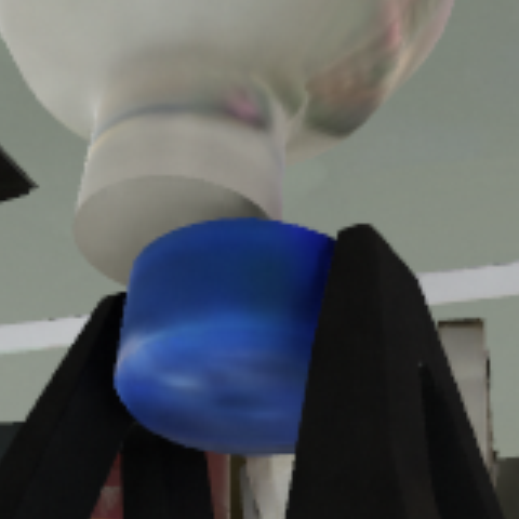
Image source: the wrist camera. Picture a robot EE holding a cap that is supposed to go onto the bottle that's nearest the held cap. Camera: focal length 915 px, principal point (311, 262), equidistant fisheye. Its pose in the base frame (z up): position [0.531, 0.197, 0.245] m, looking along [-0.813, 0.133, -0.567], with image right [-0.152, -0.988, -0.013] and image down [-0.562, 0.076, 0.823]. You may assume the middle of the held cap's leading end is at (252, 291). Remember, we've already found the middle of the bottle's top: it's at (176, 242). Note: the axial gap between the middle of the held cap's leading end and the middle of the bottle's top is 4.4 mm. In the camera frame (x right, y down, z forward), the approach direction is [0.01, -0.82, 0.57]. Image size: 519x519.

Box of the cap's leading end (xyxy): [130, 218, 375, 349]
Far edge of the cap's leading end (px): (243, 349)
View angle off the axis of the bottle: 55°
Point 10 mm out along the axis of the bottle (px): (167, 317)
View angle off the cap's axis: 58°
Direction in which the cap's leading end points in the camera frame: [0.02, -0.83, 0.55]
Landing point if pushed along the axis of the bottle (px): (254, 259)
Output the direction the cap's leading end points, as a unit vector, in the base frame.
[0.01, -0.01, -1.00]
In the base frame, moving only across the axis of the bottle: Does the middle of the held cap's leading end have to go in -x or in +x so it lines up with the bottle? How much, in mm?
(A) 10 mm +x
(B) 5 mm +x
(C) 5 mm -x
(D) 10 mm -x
B
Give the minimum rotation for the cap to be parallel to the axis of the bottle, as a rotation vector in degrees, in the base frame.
[1, 1, 0]
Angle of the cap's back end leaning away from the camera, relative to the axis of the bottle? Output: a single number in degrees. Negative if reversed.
+1
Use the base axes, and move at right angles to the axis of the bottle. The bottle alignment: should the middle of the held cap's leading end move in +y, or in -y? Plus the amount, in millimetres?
+y, 8 mm
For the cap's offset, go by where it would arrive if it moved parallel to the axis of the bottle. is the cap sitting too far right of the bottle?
yes
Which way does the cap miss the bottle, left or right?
right
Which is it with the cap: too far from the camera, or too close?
Too far from the camera, 2 mm.
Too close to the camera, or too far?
Too far.
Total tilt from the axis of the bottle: 1°
